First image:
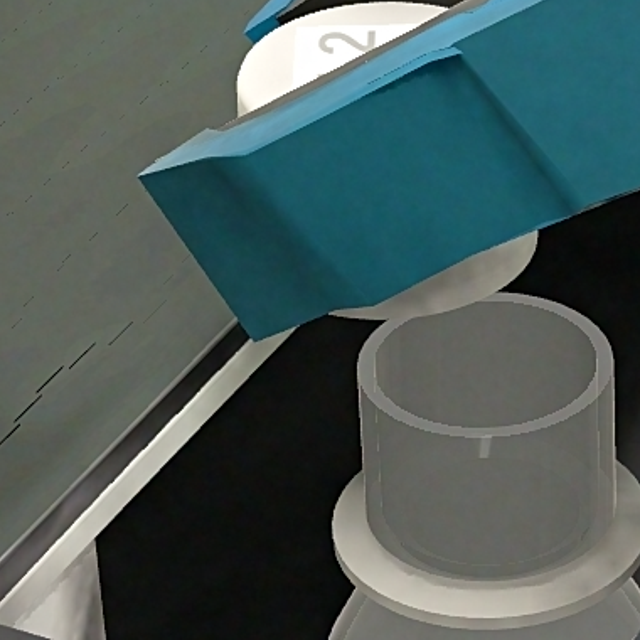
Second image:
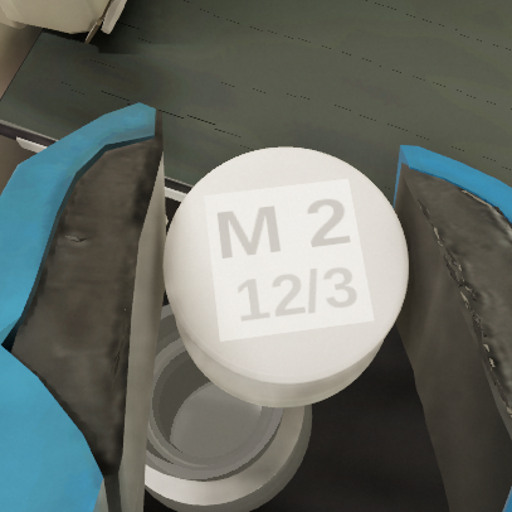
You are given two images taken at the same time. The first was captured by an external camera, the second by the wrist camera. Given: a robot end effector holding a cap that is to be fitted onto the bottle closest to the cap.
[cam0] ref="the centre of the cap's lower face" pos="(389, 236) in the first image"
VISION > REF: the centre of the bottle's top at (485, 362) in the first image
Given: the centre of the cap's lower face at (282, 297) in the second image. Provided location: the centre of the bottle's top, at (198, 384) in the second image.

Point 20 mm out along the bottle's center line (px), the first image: (480, 239)
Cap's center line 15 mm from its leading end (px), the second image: (284, 276)
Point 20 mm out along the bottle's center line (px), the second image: (188, 368)
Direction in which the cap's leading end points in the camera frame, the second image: [-0.04, 0.35, 0.94]
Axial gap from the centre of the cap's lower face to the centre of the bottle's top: 9.1 mm
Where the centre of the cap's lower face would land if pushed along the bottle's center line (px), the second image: (281, 308)
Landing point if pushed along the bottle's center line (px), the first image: (391, 291)

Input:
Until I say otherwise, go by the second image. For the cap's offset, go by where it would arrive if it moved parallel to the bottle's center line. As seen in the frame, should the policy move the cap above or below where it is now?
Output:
Below

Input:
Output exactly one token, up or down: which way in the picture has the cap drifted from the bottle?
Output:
up

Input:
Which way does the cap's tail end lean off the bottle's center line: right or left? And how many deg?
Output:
0°

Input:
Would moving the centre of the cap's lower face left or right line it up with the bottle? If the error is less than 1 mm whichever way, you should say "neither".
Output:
Left

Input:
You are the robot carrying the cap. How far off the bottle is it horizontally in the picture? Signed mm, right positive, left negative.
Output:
+16.4 mm

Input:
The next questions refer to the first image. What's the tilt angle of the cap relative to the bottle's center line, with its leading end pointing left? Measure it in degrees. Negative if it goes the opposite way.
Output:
1

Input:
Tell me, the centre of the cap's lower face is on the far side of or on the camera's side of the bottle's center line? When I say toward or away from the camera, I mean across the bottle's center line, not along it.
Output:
Far side

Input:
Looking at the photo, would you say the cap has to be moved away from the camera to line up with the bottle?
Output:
No

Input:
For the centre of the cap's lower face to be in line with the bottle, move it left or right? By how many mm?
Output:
12.4 mm right

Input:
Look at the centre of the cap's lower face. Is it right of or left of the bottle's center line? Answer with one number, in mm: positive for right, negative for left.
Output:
-12.4
